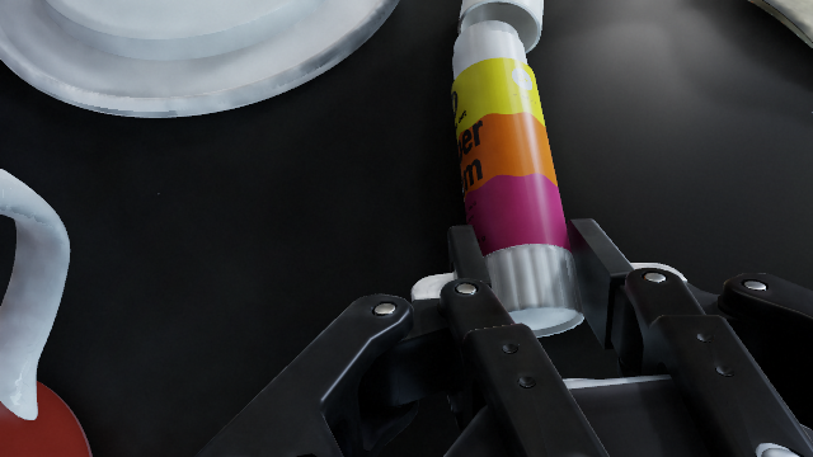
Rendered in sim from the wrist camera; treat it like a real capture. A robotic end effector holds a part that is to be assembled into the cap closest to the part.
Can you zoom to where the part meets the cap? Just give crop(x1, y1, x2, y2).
crop(290, 0, 600, 310)
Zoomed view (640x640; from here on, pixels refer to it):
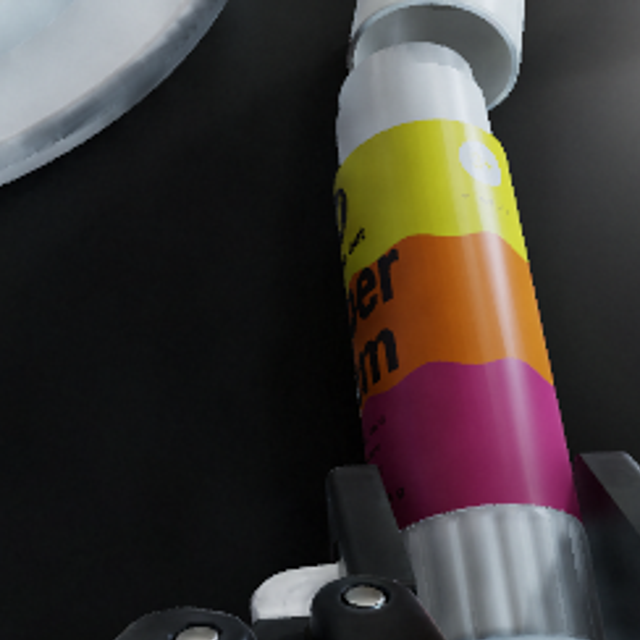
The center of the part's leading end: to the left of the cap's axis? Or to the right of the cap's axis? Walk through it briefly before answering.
Leading end at (405, 92), cap at (431, 65)
Gap along the axis ≈ 4.4 mm
Pushed straight in, it lands at (408, 74)
Its miss has a component of 22.1 px to the left
Scale that way ≈ 5.61 px/mm
Offset = 22.1 / 5.61 = 3.9 mm
Answer: Left
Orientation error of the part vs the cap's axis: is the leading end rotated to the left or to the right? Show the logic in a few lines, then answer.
Leading end at (405, 92)
50 mm back along its center line: (443, 324)
If it were straight, that would be at (370, 328)
The difference has a component of 71.8 px to the right
At about 6.29 px/mm, that's 71.8 / 6.29 = 11.4 mm
Its rear end leans asin(11.4 / 50) = 13° that way, so its leading end points to the left
Answer: Left
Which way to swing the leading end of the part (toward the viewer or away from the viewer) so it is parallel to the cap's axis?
Toward
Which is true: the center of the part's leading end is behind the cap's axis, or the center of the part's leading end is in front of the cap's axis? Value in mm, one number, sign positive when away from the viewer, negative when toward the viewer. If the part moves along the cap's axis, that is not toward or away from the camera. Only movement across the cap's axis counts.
2.6
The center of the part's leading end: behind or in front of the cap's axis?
Behind
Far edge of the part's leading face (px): (399, 140)
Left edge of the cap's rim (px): (353, 57)
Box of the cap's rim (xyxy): [353, 3, 512, 121]
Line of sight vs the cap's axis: 45 degrees
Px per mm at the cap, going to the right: 5.7
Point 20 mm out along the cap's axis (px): (419, 153)
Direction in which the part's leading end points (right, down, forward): [-0.06, -0.89, 0.46]
